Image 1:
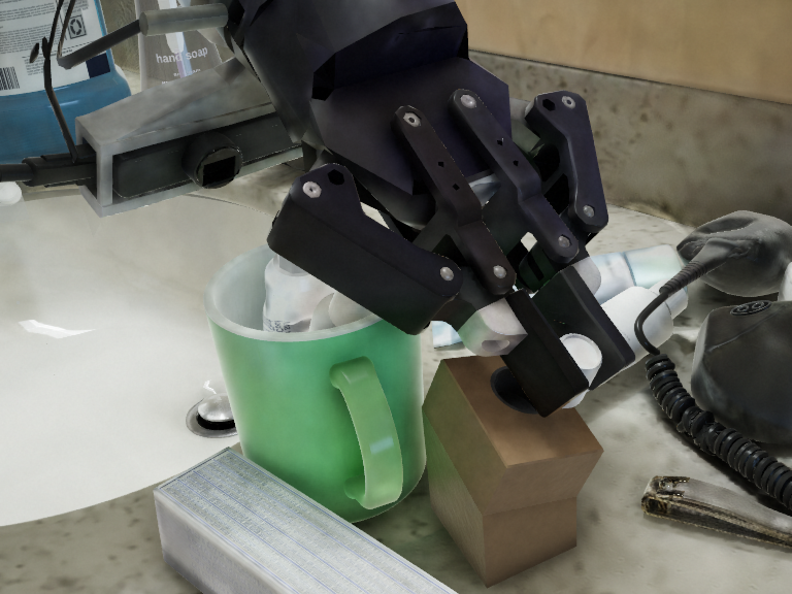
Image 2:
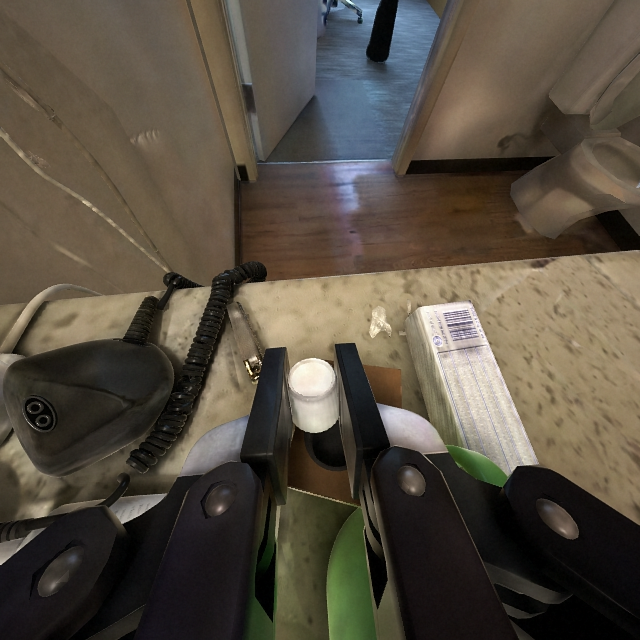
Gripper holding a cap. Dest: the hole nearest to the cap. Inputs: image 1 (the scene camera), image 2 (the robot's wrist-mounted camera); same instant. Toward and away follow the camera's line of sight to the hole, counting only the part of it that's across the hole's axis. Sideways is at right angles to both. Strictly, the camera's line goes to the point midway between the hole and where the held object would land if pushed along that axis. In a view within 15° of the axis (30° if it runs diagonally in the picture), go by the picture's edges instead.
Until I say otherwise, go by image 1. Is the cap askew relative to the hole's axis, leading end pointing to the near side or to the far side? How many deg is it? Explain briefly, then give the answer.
If it were straight, the cap would be seen about 52° from end-on
It's seen about 44° from end-on
Its rear end leans 52 - 44 = 8° to the near side, so its leading end points to the far side
Answer: Far side, 8°

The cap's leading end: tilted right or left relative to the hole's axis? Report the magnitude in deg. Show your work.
Leading end at x=557, y=386
10 mm back along its center line: x=568, y=368
If it were straight, that would be at x=568, y=365
The difference has a component of 1.9 px right
At about 3.14 px/mm, that's 1.9 / 3.14 = 0.6 mm
Its rear end leans asin(0.6 / 10) = 3° that way, so its leading end points left
Answer: Left, 3°
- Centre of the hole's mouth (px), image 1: x=522, y=389
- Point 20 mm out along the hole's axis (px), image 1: x=543, y=346
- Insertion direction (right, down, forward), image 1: [-0.27, 0.75, 0.61]
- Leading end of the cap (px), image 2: x=314, y=407
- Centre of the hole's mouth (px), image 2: x=335, y=433
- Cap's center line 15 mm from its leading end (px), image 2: x=312, y=384
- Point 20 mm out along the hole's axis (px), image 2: x=330, y=415
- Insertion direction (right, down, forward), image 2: [0.12, 0.65, 0.75]
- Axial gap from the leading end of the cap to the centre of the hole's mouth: 5.9 mm
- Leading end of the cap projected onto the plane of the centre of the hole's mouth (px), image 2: x=317, y=413
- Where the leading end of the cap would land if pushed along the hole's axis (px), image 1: x=550, y=398

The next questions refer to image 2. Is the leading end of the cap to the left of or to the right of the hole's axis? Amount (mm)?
Left, 4.0 mm

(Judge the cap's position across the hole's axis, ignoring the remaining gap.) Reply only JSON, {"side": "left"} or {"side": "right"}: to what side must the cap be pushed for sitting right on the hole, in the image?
{"side": "right"}

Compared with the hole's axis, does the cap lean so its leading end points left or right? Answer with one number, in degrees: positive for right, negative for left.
-7

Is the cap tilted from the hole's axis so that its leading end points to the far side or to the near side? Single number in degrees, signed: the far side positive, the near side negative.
-5
